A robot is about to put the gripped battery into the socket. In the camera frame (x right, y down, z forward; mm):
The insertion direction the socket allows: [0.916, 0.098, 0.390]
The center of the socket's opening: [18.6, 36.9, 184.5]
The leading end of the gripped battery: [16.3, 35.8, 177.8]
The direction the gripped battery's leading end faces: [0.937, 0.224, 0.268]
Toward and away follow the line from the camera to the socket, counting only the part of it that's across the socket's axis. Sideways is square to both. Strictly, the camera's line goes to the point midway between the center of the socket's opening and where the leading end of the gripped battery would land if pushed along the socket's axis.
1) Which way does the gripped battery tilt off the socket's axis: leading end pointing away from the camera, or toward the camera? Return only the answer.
toward
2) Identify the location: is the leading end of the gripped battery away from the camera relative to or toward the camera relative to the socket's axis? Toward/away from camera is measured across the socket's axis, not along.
toward
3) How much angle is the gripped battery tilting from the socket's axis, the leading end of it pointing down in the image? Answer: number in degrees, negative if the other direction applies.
8
